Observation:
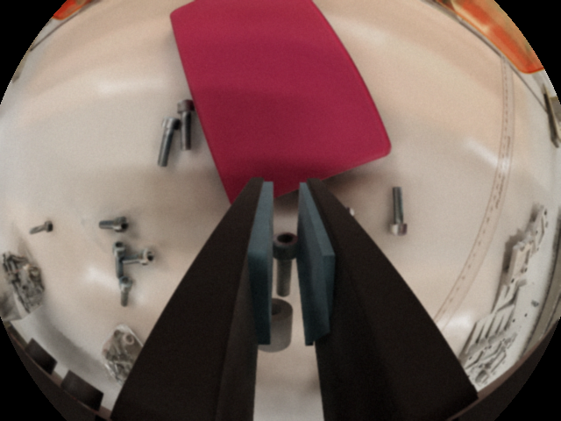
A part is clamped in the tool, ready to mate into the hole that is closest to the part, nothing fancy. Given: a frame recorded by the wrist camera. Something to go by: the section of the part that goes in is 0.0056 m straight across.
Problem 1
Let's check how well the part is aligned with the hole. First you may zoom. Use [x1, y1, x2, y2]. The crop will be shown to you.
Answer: [230, 210, 350, 330]
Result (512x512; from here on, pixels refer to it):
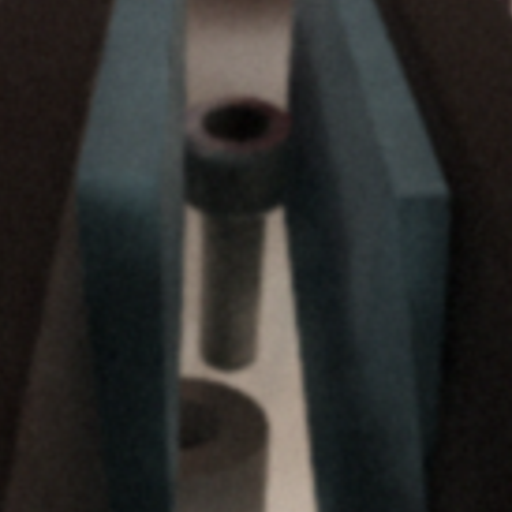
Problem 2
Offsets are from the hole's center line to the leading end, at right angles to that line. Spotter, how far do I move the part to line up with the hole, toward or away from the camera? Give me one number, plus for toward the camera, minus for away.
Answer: +7.9 mm
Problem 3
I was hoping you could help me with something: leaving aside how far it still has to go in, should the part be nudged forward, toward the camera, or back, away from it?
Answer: forward
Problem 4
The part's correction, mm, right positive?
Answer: -4.6 mm
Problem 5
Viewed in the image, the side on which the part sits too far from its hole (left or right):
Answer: Right
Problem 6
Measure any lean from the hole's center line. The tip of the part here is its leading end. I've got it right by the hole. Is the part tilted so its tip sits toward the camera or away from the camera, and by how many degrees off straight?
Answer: Tip away from the camera, 16°
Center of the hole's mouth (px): (176, 423)
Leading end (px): (228, 354)
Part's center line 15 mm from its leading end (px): (232, 233)
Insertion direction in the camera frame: [-0.02, 0.99, 0.13]
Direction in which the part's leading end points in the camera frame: [-0.02, 0.92, 0.40]
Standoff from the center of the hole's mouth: 2.6 mm
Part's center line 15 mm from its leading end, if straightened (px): (231, 209)
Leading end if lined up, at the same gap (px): (176, 399)
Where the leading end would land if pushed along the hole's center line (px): (227, 377)
